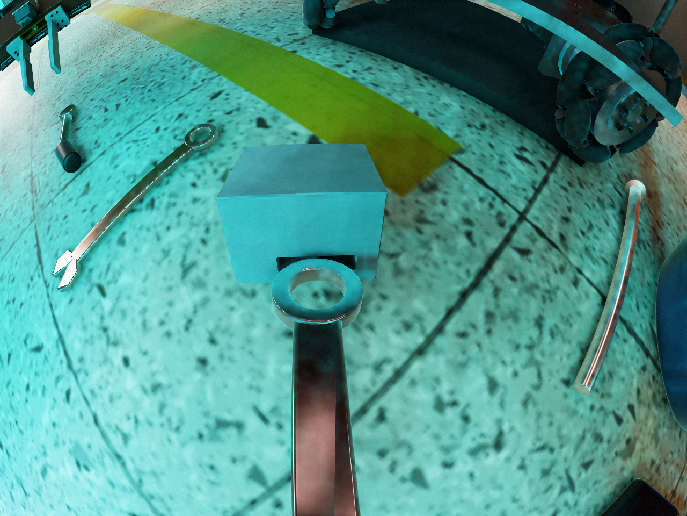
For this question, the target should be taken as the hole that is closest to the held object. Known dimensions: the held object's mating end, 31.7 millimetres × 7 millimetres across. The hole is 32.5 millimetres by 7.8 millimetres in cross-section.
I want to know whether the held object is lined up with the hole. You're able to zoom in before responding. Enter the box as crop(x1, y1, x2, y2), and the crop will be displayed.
crop(150, 156, 510, 516)
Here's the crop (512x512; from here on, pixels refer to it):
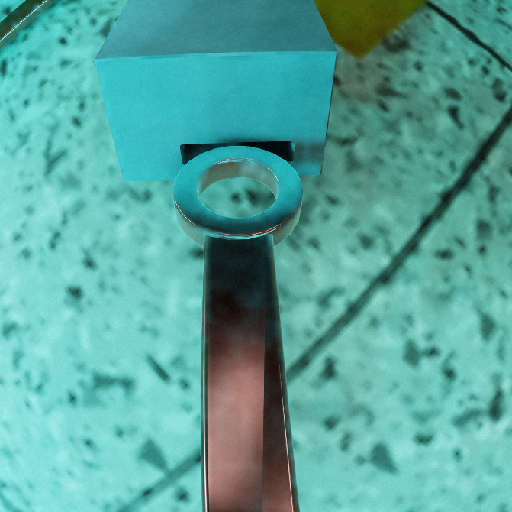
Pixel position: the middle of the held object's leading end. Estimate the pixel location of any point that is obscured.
(237, 154)
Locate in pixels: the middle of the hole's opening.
(238, 153)
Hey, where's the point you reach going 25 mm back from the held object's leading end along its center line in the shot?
(238, 224)
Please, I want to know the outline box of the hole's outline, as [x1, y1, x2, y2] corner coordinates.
[179, 140, 295, 165]
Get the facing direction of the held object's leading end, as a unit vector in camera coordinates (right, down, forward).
[-0.08, -0.63, 0.77]
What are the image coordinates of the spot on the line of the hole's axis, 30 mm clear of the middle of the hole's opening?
(241, 236)
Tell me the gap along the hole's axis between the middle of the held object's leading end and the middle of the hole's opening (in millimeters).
2.9
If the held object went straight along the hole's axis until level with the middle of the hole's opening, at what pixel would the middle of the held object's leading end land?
(237, 147)
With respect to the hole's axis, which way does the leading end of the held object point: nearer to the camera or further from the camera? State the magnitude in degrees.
0 degrees
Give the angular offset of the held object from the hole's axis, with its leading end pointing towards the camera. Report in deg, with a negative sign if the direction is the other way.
0
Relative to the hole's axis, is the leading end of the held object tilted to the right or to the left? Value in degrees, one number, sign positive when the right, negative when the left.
+1
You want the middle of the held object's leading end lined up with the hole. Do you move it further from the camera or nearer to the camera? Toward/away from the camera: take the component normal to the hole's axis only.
Further
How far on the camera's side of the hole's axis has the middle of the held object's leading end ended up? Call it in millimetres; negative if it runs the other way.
+2.0
